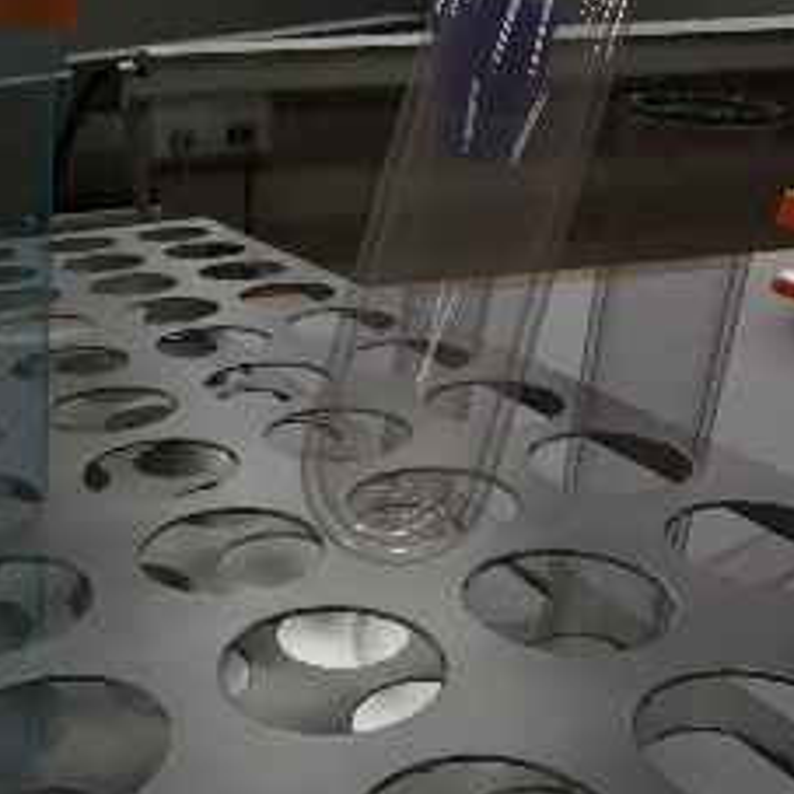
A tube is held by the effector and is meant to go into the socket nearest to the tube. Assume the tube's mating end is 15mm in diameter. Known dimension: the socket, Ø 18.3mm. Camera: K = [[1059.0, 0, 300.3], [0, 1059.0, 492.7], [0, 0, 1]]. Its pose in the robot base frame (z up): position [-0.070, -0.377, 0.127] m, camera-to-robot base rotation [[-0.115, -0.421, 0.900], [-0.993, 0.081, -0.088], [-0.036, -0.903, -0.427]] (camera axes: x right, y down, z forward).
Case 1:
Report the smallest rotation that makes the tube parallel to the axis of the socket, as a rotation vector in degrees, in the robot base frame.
[-21, -20, 0]
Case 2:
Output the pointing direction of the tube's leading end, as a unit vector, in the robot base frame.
[-0.34, 0.35, -0.87]
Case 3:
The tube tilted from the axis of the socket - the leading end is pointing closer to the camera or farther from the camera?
closer
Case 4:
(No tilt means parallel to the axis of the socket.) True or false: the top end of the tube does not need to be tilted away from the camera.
True
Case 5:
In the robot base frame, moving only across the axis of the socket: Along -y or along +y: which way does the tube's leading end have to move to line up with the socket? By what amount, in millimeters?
+y, 3.2 mm
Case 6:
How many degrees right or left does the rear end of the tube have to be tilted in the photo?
17.4° left.
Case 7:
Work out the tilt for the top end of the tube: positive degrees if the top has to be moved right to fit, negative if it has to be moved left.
-17.4°
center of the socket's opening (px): (332, 664)
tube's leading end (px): (368, 560)
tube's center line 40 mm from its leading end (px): (515, 64)
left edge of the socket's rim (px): (220, 666)
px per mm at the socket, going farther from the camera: 7.0
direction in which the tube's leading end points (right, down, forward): [-0.28, 0.96, 0.04]
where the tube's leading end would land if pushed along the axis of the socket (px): (369, 659)
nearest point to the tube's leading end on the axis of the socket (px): (329, 565)
